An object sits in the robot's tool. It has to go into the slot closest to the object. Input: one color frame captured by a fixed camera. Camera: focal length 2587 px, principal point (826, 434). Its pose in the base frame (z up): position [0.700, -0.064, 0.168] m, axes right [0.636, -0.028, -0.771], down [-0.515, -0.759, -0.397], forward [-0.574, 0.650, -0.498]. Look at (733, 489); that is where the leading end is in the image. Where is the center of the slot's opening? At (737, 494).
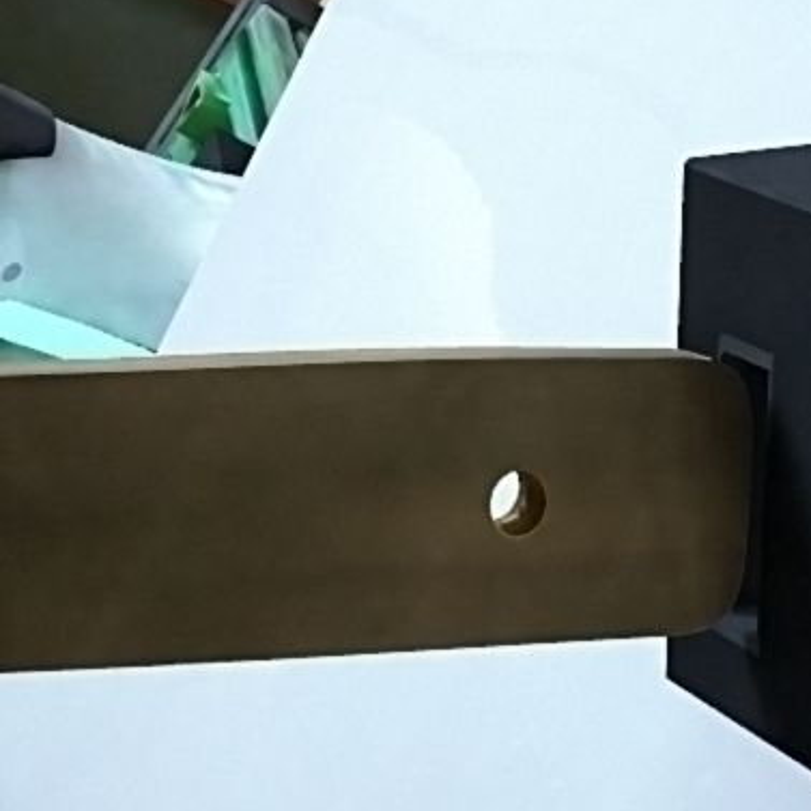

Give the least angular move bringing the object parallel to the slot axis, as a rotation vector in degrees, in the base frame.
[10, 1, 4]

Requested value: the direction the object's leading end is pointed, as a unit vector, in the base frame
[0.30, 0.30, -0.91]

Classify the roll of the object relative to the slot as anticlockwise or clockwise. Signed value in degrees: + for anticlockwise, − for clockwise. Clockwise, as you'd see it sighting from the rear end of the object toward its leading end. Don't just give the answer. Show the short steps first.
Across its leading end, its midline runs from (725, 604) to (740, 372)
Matched to the slot, that would run from (719, 599) to (747, 375)
So it's rolled about 7° anticlockwise
Final answer: 7

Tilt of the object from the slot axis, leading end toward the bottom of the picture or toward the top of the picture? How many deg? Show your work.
Leading end at (733, 489)
50 mm back along its center line: (177, 509)
If it were straight, that would be at (214, 597)
The difference has a component of 95.5 px toward the top of the picture
At about 12.56 px/mm, that's 95.5 / 12.56 = 7.6 mm
Its rear end leans asin(7.6 / 50) = 9° that way, so its leading end points toward the bottom of the picture
Final answer: down, 9°

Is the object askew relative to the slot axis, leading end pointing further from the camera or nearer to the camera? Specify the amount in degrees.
nearer, 7°
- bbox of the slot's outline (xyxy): [708, 347, 769, 639]
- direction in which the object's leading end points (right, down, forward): [0.88, -0.02, 0.48]
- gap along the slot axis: 1.0 mm
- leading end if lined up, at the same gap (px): (728, 496)
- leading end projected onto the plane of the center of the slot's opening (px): (742, 487)
